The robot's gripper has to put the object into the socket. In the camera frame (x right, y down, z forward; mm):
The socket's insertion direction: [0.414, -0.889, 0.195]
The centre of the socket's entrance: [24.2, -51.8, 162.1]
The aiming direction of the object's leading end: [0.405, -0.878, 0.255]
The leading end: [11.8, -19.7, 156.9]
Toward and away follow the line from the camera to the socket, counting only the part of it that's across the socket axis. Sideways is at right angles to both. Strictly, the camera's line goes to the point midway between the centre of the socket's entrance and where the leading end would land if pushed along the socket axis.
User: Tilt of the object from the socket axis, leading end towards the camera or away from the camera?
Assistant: Away
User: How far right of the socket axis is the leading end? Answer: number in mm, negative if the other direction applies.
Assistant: 2.4
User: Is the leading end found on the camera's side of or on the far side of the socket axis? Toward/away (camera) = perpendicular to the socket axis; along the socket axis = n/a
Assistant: Far side
